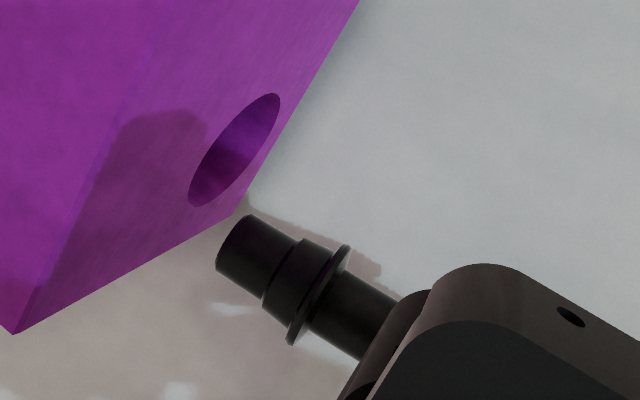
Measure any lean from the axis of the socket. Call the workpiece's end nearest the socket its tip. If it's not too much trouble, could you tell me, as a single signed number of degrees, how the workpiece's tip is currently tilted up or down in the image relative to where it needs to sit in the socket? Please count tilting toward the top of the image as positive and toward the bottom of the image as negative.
-7°
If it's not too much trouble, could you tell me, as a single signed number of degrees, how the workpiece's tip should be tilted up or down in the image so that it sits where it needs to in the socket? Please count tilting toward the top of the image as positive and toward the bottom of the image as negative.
+7°
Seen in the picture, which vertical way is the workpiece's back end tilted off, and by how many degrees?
Up, 7°
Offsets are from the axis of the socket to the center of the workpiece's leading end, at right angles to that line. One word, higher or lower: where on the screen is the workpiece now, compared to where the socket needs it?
lower
